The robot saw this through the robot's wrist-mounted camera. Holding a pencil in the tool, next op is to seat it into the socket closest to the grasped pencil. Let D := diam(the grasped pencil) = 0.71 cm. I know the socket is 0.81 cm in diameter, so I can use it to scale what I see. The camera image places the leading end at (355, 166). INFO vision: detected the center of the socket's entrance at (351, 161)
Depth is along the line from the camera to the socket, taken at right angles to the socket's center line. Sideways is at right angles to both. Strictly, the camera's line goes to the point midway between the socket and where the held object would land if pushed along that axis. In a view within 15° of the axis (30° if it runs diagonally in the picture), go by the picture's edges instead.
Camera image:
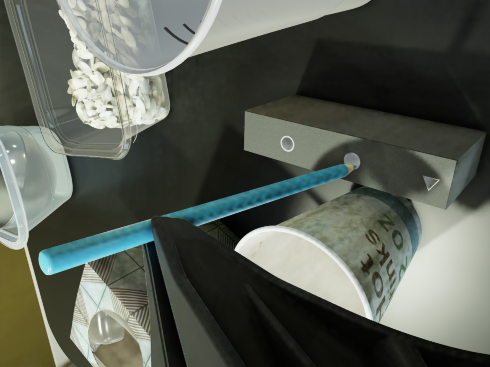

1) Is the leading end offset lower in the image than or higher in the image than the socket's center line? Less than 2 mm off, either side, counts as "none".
Lower
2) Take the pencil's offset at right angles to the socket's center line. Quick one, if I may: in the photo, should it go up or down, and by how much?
Up, 3.7 mm
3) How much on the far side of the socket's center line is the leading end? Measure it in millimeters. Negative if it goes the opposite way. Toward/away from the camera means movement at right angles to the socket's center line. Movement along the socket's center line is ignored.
-1.7
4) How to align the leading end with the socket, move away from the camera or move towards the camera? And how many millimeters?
Away, 1.7 mm
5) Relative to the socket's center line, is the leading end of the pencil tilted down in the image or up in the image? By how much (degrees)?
Down, 8°
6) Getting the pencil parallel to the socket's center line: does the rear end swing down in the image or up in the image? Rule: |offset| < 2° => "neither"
Down
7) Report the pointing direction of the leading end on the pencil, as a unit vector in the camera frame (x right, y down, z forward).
[0.66, -0.18, 0.73]
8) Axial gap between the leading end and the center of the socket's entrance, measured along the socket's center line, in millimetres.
2.4 mm
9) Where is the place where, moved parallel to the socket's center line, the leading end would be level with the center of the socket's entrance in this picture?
(357, 165)
